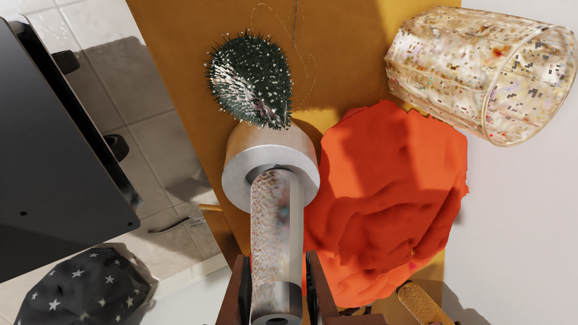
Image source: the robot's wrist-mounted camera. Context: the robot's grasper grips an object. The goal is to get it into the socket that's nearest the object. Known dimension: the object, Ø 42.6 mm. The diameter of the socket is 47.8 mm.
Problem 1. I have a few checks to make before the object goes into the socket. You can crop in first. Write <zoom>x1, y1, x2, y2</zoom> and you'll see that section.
<zoom>130, 25, 430, 325</zoom>
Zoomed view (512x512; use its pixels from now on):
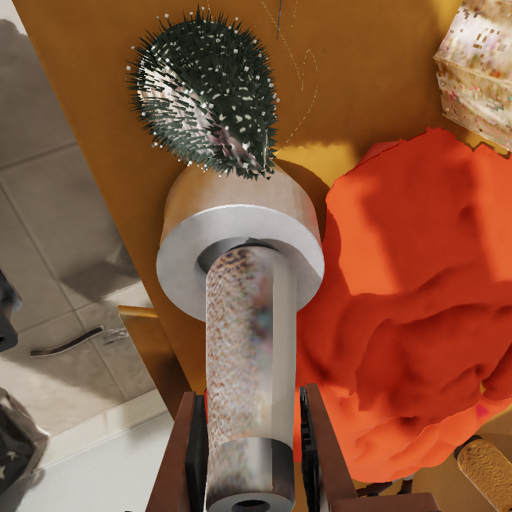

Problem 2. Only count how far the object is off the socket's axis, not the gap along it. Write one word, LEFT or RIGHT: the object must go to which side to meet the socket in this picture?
LEFT

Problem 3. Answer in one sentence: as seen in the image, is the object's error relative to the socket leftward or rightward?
Its error is rightward.

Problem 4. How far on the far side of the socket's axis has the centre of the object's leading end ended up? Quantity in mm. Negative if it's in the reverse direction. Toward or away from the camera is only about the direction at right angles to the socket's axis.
-10

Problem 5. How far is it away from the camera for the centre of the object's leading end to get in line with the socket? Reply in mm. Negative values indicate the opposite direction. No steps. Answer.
10

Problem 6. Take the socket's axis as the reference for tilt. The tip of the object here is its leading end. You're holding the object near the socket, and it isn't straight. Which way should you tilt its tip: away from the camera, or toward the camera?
away

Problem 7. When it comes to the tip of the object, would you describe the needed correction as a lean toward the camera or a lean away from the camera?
Away

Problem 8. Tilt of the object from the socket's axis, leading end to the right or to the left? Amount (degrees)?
0°

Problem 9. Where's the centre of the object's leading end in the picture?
(251, 265)

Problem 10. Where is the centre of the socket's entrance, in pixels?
(241, 273)

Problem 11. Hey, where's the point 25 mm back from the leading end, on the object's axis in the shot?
(251, 305)

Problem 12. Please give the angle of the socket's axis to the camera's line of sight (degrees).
43

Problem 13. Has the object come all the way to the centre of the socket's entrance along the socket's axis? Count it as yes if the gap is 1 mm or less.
No

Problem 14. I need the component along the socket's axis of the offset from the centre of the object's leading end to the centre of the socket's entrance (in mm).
5

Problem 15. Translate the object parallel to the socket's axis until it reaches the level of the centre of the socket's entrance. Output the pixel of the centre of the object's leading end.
(251, 258)
